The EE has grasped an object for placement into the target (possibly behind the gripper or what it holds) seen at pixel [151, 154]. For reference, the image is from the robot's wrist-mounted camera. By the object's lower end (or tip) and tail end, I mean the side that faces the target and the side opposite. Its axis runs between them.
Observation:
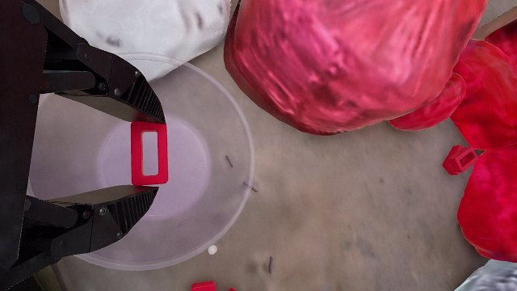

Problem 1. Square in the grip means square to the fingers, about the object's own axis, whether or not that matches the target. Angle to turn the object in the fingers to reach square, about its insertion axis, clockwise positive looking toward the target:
+7°
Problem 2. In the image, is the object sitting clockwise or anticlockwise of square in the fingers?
anticlockwise
